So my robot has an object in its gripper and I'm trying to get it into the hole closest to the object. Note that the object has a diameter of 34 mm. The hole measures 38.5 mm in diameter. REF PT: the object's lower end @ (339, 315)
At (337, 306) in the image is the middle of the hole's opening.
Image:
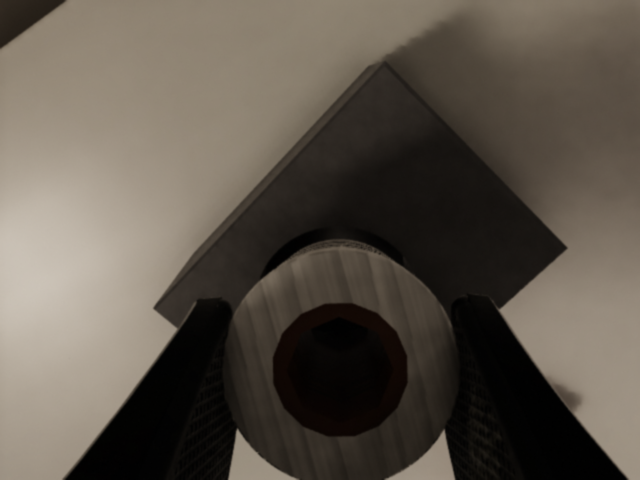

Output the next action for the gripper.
Swing the object's tail end 14° to the far side, pivoting on its leading end. Then push it straight in.
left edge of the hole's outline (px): (255, 312)
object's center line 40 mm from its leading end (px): (339, 359)
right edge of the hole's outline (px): (420, 300)
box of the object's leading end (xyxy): [263, 239, 416, 391]
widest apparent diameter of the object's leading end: 154 px
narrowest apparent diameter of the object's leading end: 151 px
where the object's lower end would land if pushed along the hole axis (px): (338, 304)
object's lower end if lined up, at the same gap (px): (338, 317)
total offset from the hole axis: 0.0005 m
